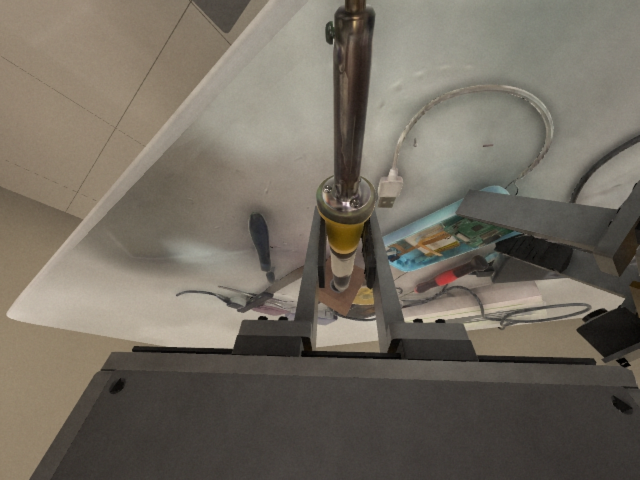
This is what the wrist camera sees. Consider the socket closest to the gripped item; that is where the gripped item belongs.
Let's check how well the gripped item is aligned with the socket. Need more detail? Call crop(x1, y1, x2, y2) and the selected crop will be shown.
crop(280, 250, 380, 350)
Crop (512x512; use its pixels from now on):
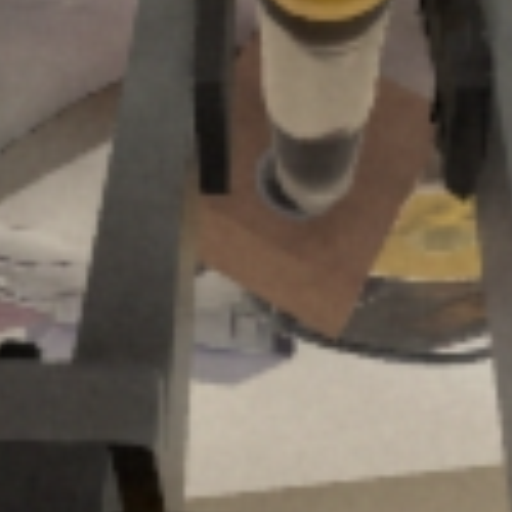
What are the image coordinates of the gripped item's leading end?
(313, 198)
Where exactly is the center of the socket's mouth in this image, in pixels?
(298, 178)
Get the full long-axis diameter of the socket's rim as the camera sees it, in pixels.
72
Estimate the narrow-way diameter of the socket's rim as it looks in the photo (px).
66
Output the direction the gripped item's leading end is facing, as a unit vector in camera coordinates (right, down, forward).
[0.05, 0.54, 0.84]
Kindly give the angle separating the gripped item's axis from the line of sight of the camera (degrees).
21.6
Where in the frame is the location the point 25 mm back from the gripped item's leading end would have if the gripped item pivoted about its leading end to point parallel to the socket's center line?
(332, 143)
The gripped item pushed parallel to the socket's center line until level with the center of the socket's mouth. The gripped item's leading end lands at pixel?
(306, 219)
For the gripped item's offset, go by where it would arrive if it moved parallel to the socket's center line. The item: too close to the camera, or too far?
Too close
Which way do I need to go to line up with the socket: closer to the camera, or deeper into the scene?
Deeper into the scene.
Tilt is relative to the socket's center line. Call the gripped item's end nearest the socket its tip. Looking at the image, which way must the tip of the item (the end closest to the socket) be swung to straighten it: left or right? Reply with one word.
left
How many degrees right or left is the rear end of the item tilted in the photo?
6.0° left.
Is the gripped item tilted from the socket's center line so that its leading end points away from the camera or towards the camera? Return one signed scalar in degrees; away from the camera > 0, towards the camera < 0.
2.4
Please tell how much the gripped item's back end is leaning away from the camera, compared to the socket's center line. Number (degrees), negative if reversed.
-2.4
